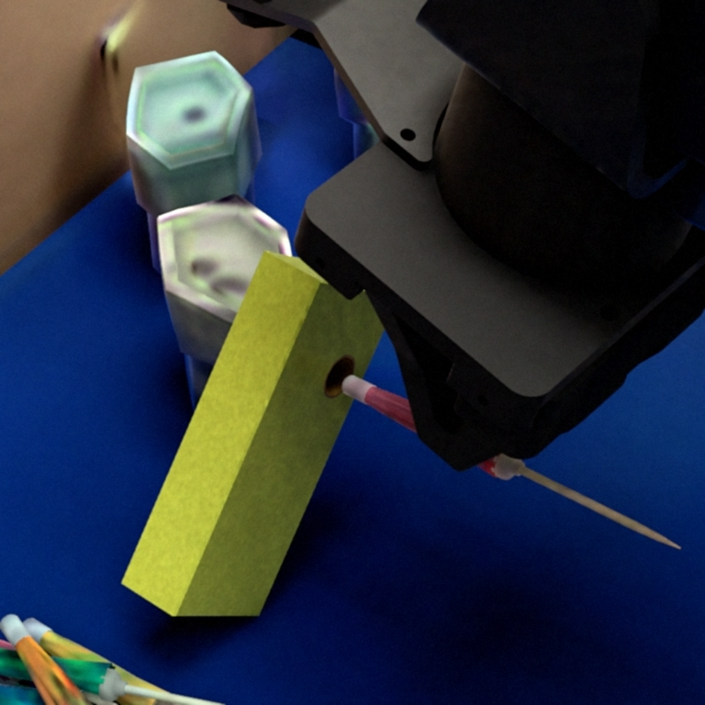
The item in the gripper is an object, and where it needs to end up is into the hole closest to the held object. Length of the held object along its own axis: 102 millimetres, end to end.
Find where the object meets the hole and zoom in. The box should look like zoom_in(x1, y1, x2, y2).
zoom_in(280, 310, 440, 470)
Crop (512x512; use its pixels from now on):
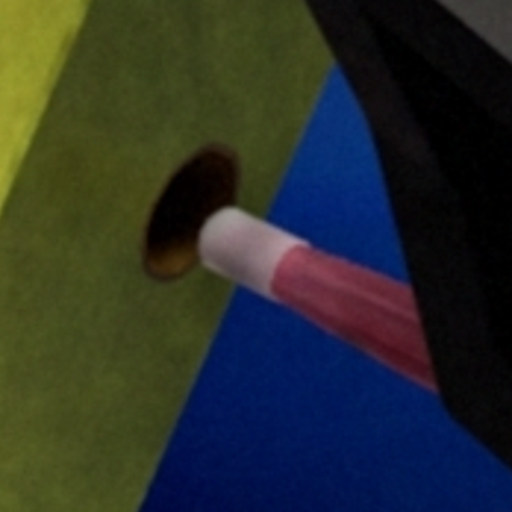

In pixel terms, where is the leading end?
(211, 233)

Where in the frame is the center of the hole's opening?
(190, 212)

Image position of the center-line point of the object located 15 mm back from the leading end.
(357, 305)

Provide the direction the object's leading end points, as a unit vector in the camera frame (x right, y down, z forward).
[-0.75, -0.36, 0.55]

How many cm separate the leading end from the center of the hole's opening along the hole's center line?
0.16 cm

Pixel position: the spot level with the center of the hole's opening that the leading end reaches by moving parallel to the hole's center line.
(196, 224)

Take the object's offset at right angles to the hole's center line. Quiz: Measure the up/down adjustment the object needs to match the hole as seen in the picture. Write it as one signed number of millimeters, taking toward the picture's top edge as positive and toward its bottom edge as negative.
+0.6 mm

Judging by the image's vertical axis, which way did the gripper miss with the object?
Down

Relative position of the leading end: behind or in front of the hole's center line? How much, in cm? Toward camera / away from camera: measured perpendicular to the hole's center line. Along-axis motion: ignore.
0.16 cm behind

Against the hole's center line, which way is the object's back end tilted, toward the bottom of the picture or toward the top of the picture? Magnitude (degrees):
2 degrees up

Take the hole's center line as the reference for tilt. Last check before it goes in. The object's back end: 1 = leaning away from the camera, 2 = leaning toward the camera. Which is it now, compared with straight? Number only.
2

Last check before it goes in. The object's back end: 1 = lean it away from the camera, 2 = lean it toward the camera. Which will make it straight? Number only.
1
